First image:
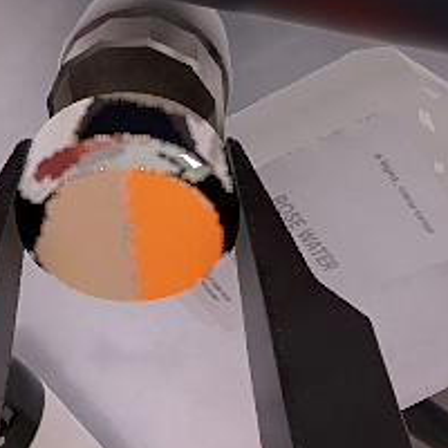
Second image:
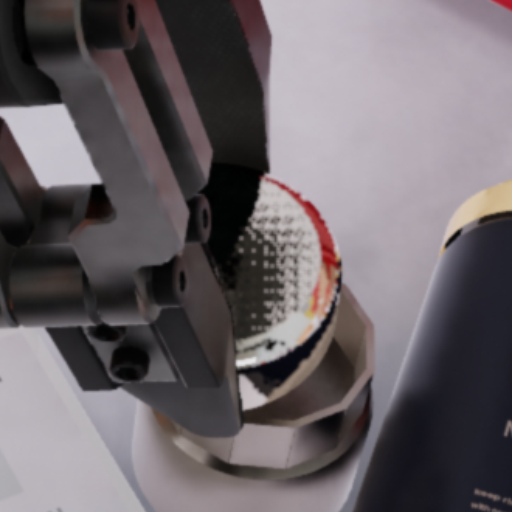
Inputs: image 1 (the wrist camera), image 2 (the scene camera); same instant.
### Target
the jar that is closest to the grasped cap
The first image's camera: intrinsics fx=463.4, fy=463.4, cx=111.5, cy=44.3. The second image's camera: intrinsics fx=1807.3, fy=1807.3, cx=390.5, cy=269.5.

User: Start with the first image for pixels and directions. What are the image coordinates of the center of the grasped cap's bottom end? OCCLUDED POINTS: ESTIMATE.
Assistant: (127, 177)
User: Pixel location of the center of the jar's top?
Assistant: (133, 120)
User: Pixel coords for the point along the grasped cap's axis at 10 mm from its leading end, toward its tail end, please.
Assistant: (126, 217)
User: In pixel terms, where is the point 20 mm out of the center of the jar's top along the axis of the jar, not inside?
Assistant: (117, 189)
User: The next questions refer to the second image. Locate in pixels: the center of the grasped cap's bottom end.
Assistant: (213, 304)
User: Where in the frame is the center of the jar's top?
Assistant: (269, 337)
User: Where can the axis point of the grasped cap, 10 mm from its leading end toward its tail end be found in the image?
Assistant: (214, 271)
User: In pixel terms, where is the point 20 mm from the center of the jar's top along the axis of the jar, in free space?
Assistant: (286, 260)
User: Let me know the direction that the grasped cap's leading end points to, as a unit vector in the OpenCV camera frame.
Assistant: [-0.10, 0.55, 0.83]
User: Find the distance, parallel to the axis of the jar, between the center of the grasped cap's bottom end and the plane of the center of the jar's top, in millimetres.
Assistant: 5 mm
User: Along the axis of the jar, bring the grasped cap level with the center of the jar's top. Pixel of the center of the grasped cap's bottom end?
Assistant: (210, 324)
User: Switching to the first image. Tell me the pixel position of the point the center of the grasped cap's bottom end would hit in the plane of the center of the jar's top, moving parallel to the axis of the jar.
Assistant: (130, 161)
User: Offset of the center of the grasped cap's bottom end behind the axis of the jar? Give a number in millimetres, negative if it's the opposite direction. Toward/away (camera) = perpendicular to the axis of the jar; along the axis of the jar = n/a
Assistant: 10
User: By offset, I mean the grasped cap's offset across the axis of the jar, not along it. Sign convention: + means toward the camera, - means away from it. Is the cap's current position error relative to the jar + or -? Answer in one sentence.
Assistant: The error is -.
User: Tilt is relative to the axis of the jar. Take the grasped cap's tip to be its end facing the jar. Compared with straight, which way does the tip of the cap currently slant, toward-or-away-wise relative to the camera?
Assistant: Toward the camera
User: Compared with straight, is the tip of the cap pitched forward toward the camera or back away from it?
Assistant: The tip is pitched forward toward the camera.
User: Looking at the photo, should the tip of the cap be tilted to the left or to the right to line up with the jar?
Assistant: To the right.
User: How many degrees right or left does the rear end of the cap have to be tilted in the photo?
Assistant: 8° left.
